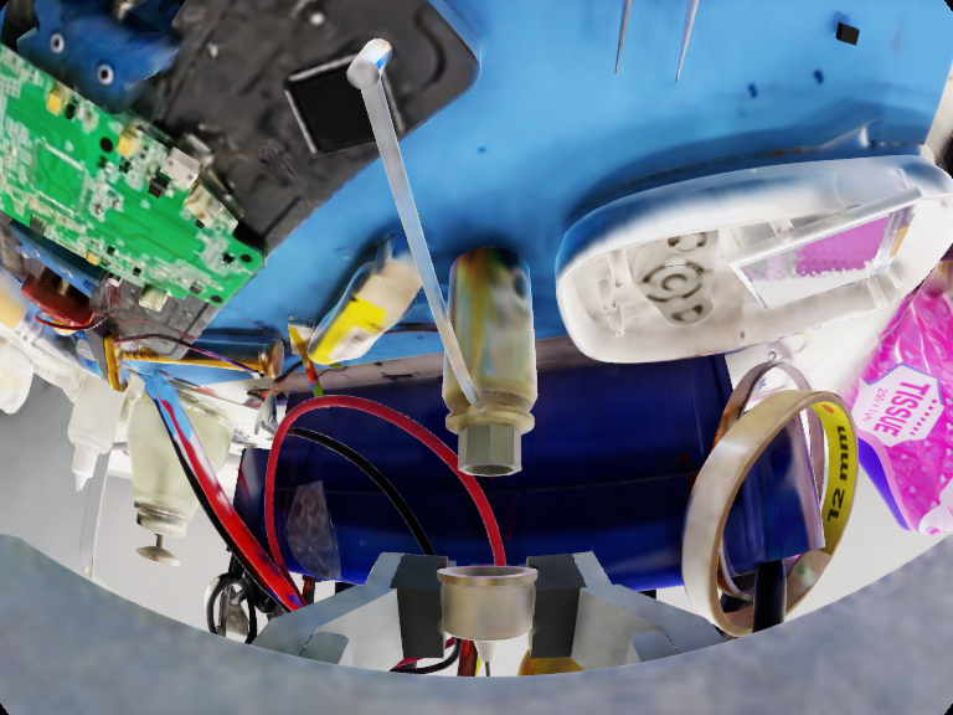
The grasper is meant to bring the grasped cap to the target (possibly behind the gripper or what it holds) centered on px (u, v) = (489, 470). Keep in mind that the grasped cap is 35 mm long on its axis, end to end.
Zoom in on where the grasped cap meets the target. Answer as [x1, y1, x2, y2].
[360, 365, 710, 715]
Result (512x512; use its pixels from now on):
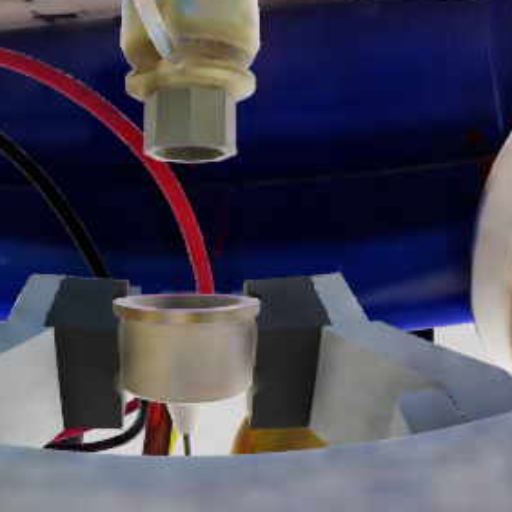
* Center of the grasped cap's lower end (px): (186, 301)
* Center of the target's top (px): (189, 154)
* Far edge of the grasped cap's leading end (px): (186, 293)
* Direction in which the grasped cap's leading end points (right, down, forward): [0.00, -0.92, 0.39]
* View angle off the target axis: 78 degrees
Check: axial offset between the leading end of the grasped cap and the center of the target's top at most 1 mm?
No
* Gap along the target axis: 21.8 mm
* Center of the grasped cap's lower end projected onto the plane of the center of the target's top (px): (188, 148)
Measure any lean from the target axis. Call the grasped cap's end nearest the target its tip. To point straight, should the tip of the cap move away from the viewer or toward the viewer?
away
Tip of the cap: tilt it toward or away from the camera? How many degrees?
Away, 5°
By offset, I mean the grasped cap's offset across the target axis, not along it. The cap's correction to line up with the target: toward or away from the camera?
Away
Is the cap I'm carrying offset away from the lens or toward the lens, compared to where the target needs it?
It's offset toward the lens.
